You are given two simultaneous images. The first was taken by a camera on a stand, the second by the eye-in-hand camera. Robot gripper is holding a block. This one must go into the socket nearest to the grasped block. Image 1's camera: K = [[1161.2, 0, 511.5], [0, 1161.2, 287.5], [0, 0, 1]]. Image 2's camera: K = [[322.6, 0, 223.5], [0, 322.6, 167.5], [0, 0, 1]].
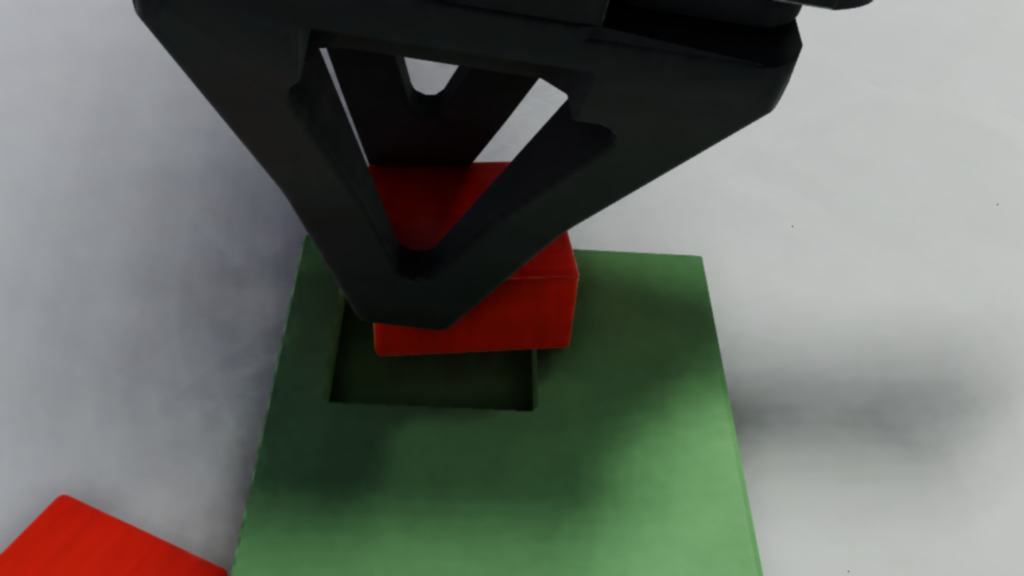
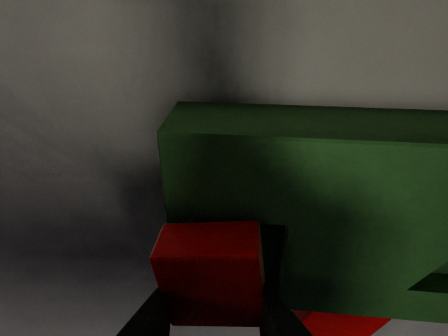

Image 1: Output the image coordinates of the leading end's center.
[464, 289]

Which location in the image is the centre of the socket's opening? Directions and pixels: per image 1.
[435, 331]

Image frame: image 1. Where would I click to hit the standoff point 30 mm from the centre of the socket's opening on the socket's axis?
[439, 187]

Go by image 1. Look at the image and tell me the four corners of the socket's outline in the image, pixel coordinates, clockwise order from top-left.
[344, 261], [535, 270], [538, 411], [320, 401]

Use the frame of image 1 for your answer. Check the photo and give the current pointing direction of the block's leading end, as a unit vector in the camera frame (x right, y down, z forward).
[-0.06, 0.75, 0.66]

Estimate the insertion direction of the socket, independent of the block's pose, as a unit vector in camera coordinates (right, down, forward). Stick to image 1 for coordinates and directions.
[-0.07, 0.75, 0.66]

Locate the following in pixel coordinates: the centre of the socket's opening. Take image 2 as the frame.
[236, 259]

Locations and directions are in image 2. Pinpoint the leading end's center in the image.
[216, 257]

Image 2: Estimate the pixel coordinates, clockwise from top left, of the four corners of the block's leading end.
[161, 222], [259, 219], [266, 288], [181, 288]

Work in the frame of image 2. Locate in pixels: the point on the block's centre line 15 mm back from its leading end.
[210, 293]

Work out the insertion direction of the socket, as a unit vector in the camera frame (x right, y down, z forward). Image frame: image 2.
[0.10, -0.50, 0.86]

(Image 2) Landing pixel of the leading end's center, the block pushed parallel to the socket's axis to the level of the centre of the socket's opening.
[217, 248]

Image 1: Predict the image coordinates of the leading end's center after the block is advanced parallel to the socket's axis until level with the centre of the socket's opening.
[463, 306]

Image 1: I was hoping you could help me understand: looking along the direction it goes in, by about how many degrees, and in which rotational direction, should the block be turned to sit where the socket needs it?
8° clockwise

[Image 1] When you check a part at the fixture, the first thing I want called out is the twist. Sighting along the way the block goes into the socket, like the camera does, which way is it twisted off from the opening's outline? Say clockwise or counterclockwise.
counterclockwise

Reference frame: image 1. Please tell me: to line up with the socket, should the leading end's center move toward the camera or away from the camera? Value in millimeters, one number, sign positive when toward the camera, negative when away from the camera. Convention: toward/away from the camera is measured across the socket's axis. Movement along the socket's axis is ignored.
6.5

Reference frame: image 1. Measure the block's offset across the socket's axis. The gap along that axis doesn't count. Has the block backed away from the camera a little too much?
Yes

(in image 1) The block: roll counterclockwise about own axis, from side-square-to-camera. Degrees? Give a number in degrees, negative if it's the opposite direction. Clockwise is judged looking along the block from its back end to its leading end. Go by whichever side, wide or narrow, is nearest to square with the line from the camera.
8

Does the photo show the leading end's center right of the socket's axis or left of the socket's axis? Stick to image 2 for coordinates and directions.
Left

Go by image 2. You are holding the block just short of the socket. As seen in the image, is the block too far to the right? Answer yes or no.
No
